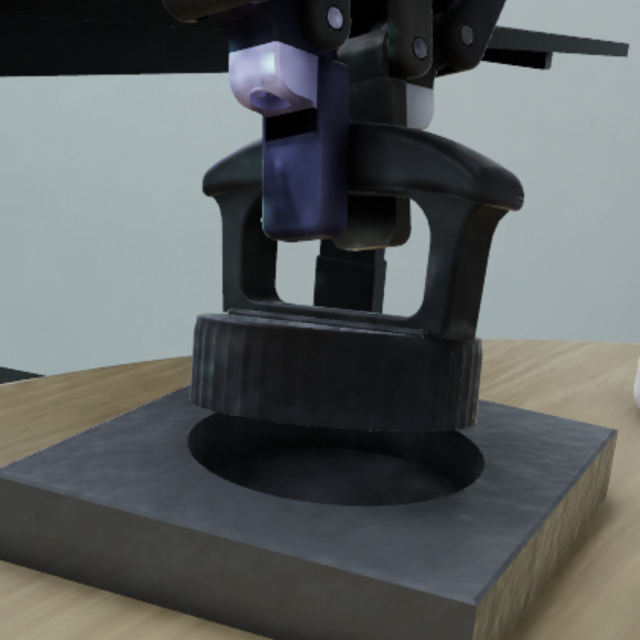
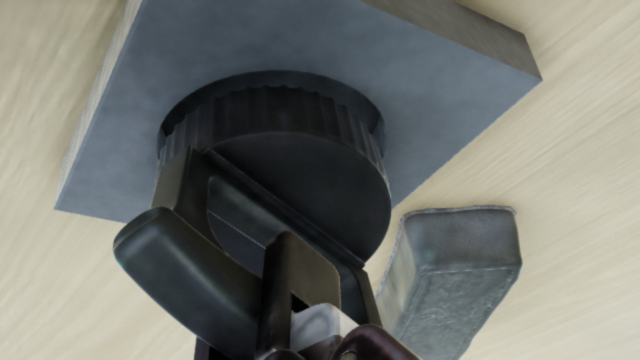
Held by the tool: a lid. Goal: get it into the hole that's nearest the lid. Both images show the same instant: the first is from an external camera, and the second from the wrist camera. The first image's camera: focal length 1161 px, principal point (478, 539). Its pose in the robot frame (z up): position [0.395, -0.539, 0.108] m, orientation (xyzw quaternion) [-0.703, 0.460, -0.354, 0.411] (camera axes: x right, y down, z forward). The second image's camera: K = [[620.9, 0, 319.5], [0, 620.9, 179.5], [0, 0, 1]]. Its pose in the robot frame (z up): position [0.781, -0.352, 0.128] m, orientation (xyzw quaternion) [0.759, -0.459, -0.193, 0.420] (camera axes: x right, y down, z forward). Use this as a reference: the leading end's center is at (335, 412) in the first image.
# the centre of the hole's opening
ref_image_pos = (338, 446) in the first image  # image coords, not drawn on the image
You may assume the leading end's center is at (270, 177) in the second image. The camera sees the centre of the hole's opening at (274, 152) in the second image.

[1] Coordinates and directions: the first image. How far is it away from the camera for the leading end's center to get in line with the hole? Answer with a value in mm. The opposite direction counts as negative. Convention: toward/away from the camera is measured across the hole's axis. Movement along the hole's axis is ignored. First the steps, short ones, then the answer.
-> The first image: leading end at (335, 412), hole at (338, 446)
The second image: leading end at (270, 177), hole at (274, 152)
Let g be the gap along the axis, d the offset away from the first image's camera, and s the offset to the right in the first image
s ≈ -1.4 mm
In the first image it looks 8.2 mm out along the axis: 0.94 g + 0.35 d = 8.2
In the second image it looks 7.8 mm out along the axis: 0.79 g - 0.61 d + 0.05 s = 7.8
Solving: g = 9.1 mm, d = -1.1 mm
So: 1.1
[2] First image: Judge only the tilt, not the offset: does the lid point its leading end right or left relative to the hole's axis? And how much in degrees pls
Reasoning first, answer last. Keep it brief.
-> Leading end at (335, 412)
50 mm back along its center line: (348, 199)
If it were straight, that would be at (350, 202)
The difference has a component of 2.2 px left
At about 4.39 px/mm, that's 2.2 / 4.39 = 0.5 mm
Its rear end leans asin(0.5 / 50) = 1° that way, so its leading end points right
So: right, 1 degree
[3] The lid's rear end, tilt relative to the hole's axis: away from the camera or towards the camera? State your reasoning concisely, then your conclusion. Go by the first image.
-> If it were straight, the lid would be seen about 71° from end-on
It's seen about 84° from end-on
Its rear end leans 84 - 71 = 13° away from the camera, so its leading end points towards the camera
So: away
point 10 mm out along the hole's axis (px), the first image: (341, 408)
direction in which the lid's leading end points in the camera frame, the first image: [-0.09, 0.98, 0.20]
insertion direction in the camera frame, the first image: [-0.12, 0.90, 0.41]
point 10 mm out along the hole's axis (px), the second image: (275, 177)
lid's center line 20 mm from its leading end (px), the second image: (274, 223)
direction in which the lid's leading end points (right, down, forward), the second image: [-0.10, -0.66, 0.74]
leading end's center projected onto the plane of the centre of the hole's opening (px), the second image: (269, 154)
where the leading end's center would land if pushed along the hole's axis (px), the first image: (332, 447)
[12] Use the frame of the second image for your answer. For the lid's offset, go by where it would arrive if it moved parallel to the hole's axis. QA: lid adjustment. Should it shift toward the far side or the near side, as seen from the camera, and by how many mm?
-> Near side, 0.9 mm
